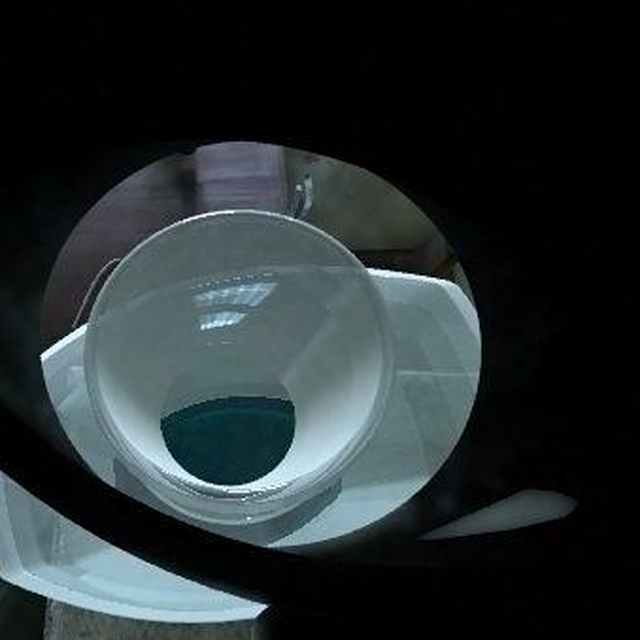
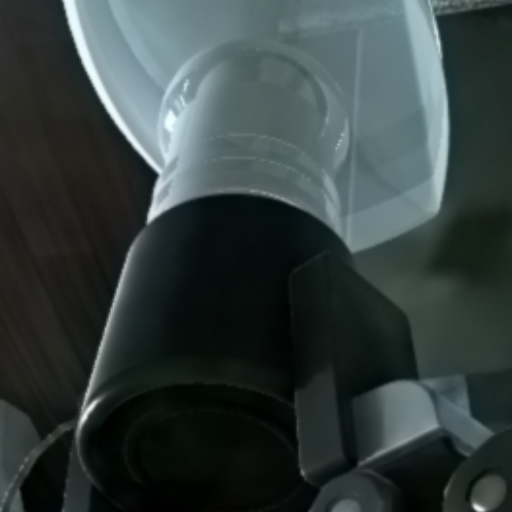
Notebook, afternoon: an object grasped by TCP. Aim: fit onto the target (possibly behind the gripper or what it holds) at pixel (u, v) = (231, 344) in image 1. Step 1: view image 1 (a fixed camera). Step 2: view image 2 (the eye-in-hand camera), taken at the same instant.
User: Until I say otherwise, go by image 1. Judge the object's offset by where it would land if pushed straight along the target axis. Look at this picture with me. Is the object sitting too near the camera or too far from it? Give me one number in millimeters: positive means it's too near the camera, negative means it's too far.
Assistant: +1 mm
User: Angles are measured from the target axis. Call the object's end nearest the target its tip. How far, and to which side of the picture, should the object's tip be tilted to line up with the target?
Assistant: 4.1° to the right
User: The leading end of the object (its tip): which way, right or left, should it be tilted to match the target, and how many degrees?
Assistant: Right, 4.1°
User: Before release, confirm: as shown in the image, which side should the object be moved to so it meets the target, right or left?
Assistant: Left
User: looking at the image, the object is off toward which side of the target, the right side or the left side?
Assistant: the right side
